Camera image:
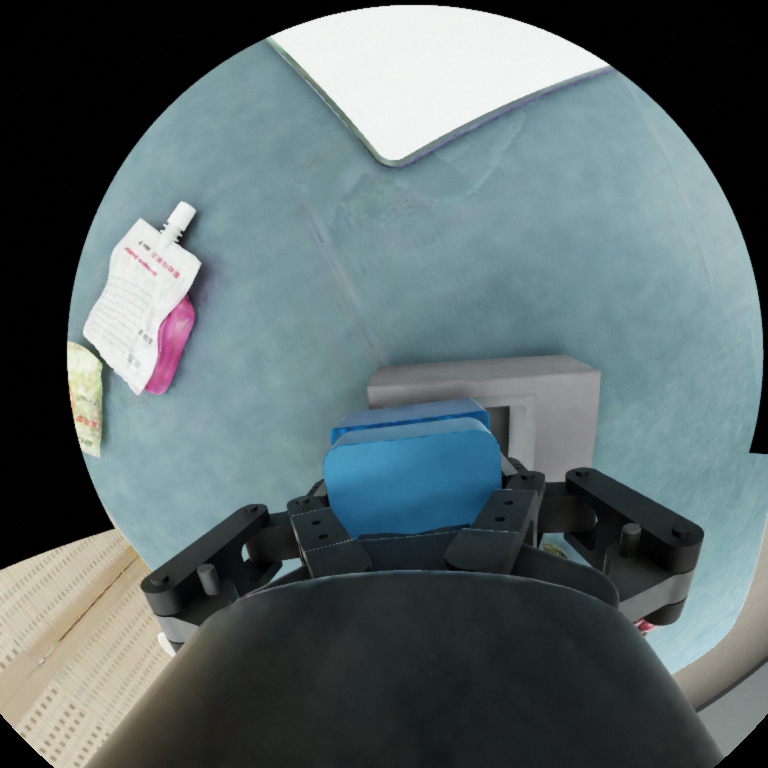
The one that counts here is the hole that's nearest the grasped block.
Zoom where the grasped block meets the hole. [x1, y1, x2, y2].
[180, 180, 590, 590]
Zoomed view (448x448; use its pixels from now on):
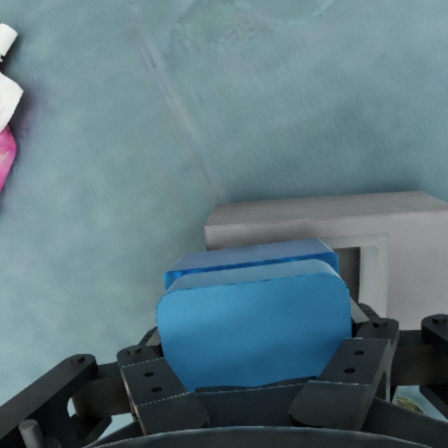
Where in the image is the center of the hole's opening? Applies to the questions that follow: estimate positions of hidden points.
(309, 315)
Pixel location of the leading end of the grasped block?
(259, 311)
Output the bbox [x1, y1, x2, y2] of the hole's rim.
[235, 245, 378, 373]
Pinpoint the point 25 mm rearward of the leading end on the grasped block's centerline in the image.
(259, 332)
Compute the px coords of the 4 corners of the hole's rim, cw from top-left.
(235, 255), (378, 245), (370, 364), (245, 373)
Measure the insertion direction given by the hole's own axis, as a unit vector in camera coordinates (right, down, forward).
[0.10, -0.25, 0.96]
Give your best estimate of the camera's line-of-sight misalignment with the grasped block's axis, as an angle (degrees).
19°
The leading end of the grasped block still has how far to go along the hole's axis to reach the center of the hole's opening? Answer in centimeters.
0.8 cm
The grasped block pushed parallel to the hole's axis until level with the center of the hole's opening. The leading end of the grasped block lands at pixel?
(259, 304)
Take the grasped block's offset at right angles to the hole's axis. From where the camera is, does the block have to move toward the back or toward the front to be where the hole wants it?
back
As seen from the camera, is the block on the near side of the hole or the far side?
near
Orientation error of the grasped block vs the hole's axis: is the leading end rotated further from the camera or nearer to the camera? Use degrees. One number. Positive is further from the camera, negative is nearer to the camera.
8
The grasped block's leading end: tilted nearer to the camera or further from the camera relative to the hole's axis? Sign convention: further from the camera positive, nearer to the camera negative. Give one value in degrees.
8
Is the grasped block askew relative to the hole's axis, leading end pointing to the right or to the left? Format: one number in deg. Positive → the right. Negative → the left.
-2
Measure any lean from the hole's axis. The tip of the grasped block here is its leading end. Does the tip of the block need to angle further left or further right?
Further right
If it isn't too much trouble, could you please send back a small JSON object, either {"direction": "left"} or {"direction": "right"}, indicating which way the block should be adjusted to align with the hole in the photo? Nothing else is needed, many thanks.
{"direction": "right"}
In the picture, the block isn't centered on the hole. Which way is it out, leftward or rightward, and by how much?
Leftward, 24 mm
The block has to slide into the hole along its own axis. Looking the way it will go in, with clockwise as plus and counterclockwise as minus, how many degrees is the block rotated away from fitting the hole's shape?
-3°
